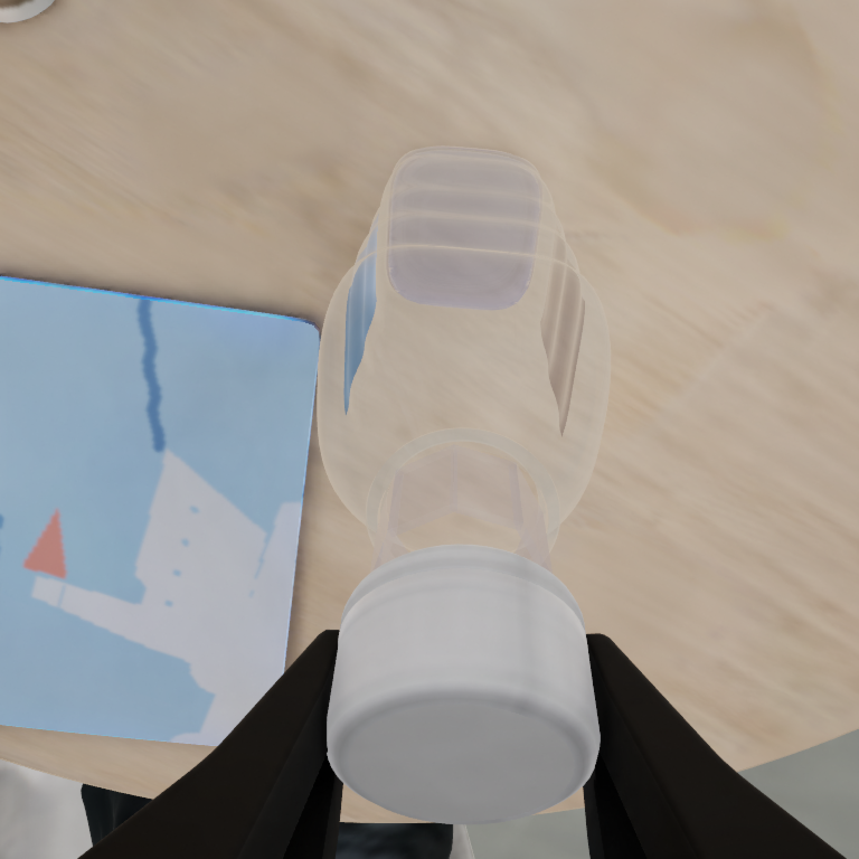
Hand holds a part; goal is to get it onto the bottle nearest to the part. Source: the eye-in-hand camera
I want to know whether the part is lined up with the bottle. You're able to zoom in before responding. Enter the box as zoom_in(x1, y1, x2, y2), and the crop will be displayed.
zoom_in(220, 380, 650, 810)
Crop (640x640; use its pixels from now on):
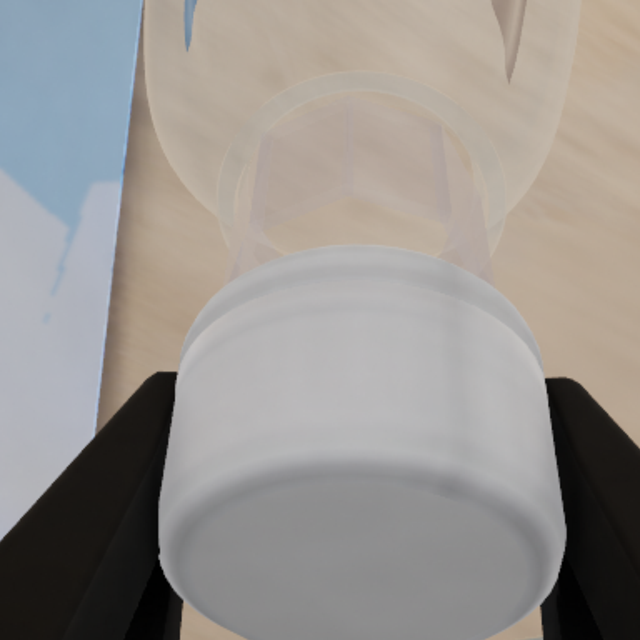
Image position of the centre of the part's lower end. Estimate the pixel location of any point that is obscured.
(360, 351)
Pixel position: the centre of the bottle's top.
(357, 298)
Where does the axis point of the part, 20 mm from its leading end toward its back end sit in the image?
(358, 556)
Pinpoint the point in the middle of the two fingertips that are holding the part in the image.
(361, 426)
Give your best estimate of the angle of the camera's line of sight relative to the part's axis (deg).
52 degrees
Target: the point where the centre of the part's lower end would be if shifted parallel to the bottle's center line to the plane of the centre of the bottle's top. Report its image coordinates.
(360, 287)
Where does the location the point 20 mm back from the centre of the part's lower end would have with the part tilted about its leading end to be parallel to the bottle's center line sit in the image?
(360, 526)
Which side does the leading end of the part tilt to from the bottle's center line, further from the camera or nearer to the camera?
Nearer
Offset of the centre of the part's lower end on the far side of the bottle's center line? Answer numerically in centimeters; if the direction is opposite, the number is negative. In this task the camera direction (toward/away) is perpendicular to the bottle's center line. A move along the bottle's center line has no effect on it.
-0.13
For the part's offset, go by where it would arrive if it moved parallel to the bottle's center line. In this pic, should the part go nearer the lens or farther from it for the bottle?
Farther
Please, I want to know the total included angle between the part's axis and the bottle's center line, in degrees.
11 degrees
